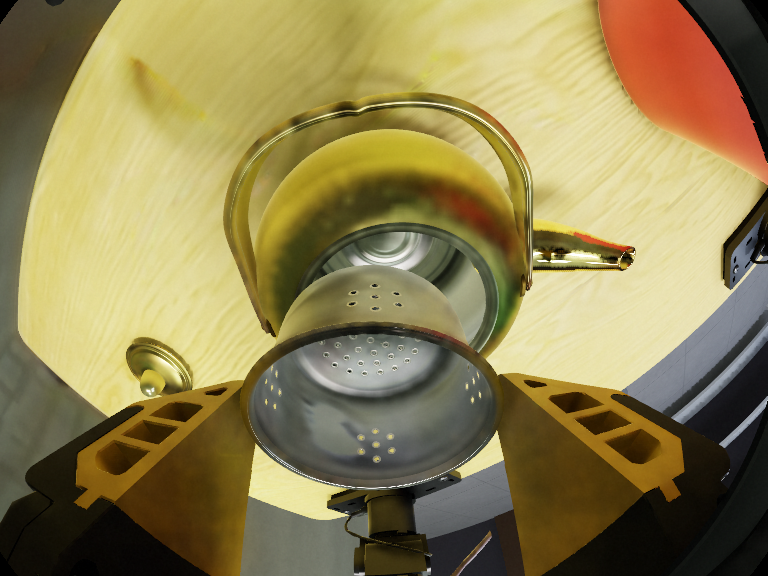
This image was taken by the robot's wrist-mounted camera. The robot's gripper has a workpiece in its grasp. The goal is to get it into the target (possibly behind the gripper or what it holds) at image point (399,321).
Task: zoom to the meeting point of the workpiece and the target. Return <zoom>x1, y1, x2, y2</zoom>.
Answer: <zoom>230, 160, 630, 560</zoom>
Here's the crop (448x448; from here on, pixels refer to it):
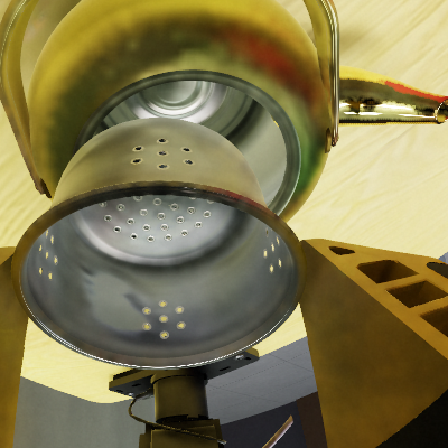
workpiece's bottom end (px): [158, 201]
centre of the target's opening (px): [190, 180]
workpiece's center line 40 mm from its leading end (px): [161, 297]
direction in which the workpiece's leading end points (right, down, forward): [-0.05, -0.48, 0.88]
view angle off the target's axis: 39°
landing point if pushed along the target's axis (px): [158, 191]
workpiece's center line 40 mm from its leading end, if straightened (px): [162, 302]
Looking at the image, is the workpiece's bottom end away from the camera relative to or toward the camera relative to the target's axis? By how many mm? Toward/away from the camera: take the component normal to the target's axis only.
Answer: away, 3.4 mm
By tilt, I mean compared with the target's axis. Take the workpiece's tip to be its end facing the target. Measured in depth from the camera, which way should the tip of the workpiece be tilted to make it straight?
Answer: Toward the camera
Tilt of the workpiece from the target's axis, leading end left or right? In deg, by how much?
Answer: 0°
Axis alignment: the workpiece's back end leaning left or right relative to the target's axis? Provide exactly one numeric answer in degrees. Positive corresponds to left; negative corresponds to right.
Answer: 0
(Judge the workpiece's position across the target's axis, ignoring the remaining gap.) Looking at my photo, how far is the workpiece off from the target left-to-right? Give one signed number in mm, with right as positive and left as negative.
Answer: -11.3 mm
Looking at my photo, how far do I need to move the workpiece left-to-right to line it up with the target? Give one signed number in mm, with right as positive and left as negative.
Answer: +11.3 mm
